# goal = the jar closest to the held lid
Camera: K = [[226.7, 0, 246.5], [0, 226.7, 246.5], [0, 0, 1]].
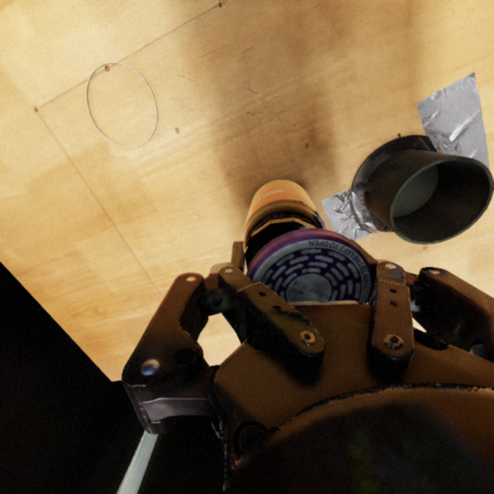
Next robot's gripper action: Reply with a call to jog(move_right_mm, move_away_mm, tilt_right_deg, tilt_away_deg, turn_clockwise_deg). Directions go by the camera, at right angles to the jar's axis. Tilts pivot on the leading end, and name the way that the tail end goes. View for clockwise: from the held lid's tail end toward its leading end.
jog(-9.1, 5.0, -7, 1, 0)
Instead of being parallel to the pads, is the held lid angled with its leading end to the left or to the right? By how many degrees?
0°
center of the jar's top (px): (286, 260)
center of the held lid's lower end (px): (305, 284)
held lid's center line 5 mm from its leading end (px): (307, 290)
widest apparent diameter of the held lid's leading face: 124 px
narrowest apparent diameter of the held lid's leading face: 100 px
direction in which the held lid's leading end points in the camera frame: [-0.01, -0.41, 0.91]
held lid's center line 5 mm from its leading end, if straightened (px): (306, 290)
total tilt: 7°
